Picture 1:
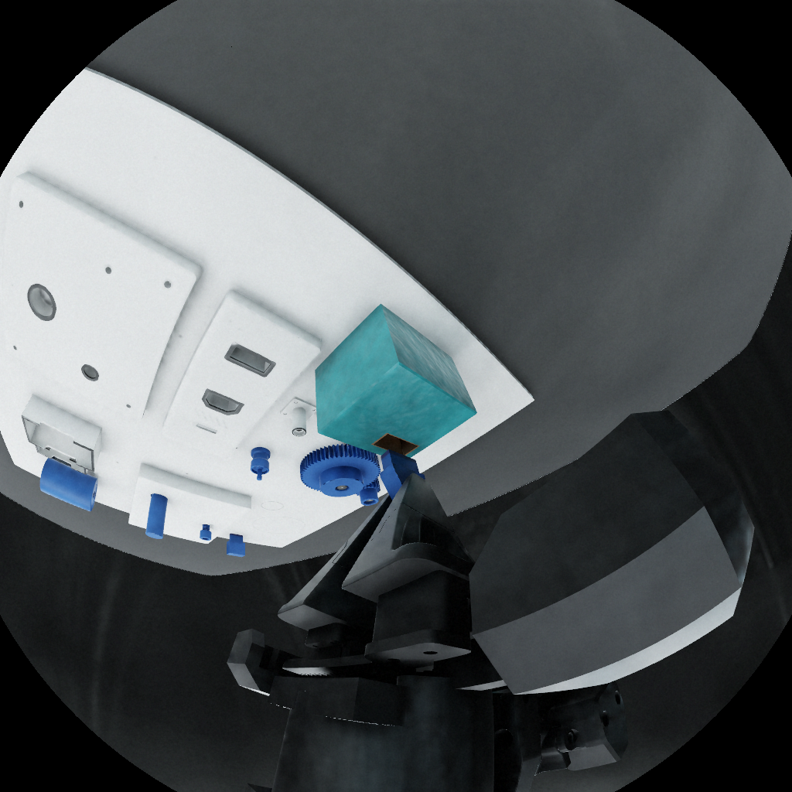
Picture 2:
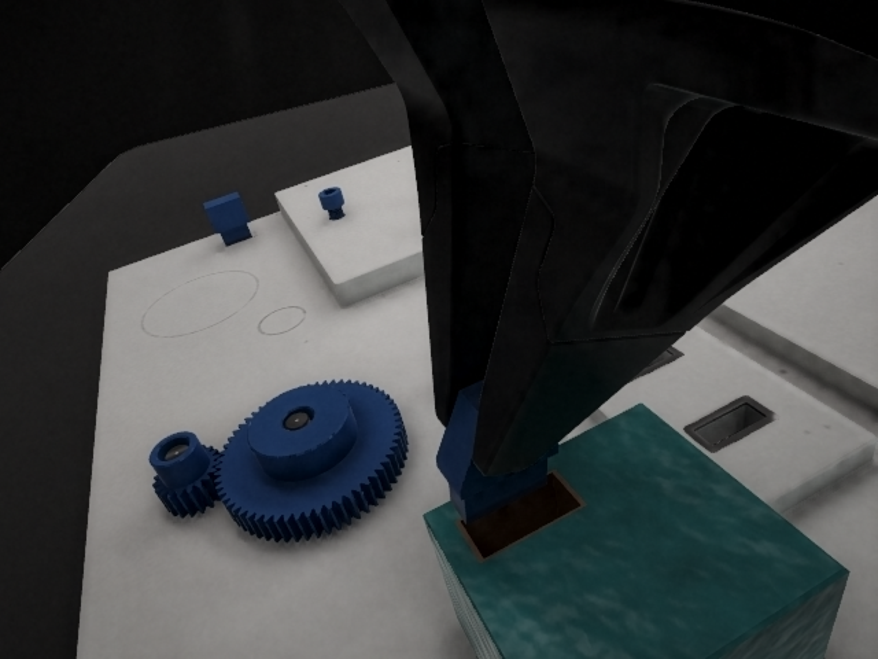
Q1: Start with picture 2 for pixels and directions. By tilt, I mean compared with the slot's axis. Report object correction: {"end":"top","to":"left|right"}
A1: {"end":"top","to":"left"}

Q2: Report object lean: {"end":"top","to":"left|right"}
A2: {"end":"top","to":"right"}

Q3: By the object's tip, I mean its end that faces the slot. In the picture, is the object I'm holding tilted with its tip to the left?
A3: Yes

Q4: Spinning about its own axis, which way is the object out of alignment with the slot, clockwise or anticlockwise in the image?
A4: It's out anticlockwise.

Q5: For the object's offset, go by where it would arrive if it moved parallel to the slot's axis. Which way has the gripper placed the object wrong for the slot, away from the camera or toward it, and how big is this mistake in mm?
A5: Away from the camera, 1.3 mm.

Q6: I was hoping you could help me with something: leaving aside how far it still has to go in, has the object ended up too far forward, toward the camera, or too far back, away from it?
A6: back

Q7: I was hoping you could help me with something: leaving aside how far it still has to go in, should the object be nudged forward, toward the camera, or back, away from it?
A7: forward

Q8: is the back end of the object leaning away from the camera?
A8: no

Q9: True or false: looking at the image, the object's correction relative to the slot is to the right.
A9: True
